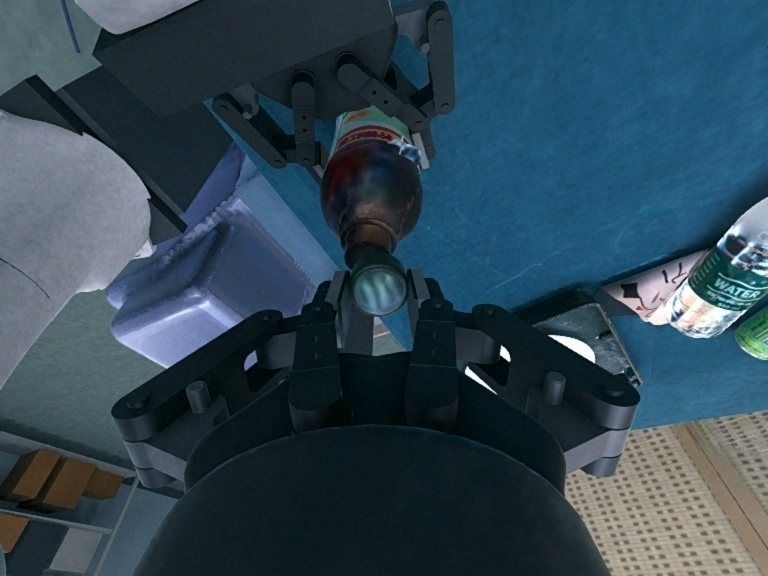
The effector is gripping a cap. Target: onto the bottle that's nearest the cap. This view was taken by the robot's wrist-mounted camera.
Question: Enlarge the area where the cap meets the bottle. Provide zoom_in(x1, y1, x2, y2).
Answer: zoom_in(300, 220, 440, 360)
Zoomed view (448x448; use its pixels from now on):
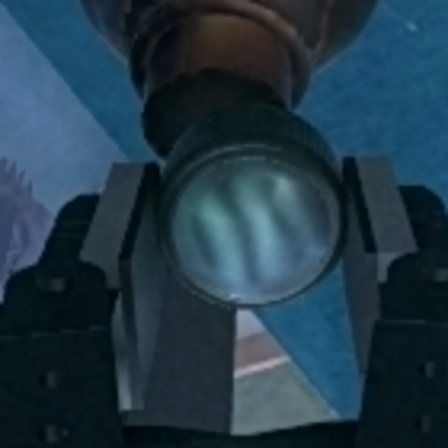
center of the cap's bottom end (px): (252, 186)
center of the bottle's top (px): (216, 125)
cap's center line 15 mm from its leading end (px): (252, 228)
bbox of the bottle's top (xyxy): [141, 66, 291, 179]
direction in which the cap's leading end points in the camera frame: [-0.01, -0.43, 0.90]
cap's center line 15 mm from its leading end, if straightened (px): (250, 257)
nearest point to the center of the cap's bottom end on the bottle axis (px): (212, 184)
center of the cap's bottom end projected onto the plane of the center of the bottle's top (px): (254, 127)

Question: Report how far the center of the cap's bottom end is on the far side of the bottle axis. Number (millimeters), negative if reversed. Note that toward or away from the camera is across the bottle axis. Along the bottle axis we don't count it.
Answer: 0

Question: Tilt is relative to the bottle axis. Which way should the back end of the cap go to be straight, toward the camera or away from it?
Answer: Away from the camera, by 21°.

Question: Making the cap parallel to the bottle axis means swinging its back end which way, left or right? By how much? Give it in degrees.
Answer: 0°

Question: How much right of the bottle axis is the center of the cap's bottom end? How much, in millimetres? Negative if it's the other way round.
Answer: 6
